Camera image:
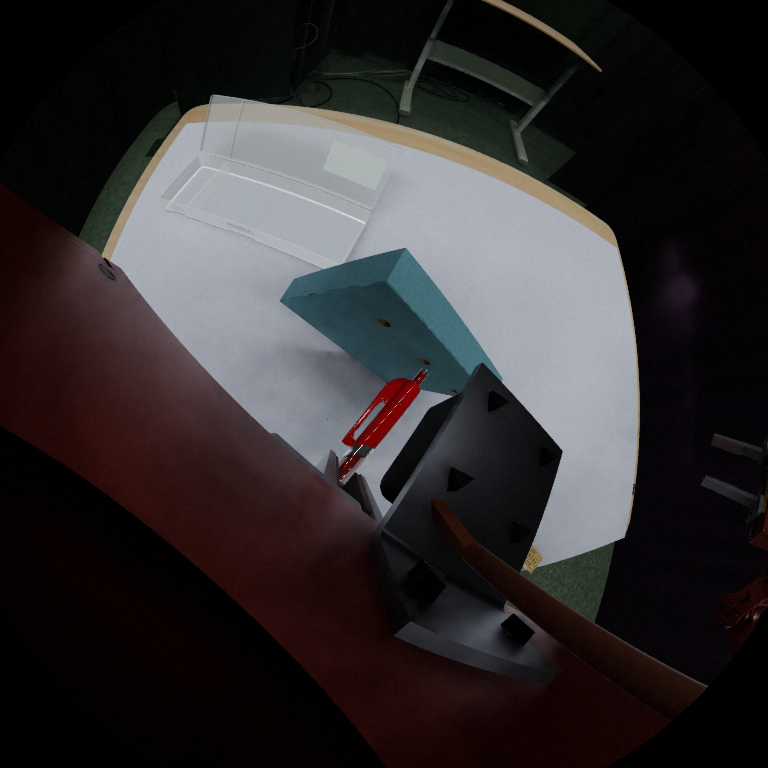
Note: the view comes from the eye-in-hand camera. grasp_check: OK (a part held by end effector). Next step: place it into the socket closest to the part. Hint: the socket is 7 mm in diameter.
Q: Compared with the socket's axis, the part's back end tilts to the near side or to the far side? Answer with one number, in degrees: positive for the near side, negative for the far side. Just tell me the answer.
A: 6.8
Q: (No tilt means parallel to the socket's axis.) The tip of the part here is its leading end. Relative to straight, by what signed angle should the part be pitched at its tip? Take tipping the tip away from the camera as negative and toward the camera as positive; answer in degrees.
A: +6.8°
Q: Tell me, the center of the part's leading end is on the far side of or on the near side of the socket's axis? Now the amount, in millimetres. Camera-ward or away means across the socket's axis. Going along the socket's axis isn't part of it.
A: Near side, 1.3 mm
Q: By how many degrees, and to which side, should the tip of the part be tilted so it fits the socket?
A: 13.4° to the left
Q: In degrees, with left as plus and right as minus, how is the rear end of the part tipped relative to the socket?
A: +13.4°
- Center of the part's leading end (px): (426, 370)
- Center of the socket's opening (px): (424, 361)
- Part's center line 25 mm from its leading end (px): (399, 402)
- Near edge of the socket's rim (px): (425, 359)
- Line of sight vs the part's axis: 65.3 deg
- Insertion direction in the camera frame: [0.42, -0.88, 0.22]
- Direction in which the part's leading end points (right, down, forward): [0.62, -0.73, 0.30]
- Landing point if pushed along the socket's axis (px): (429, 363)
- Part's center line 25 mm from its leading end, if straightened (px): (408, 409)
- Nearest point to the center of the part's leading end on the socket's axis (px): (421, 368)
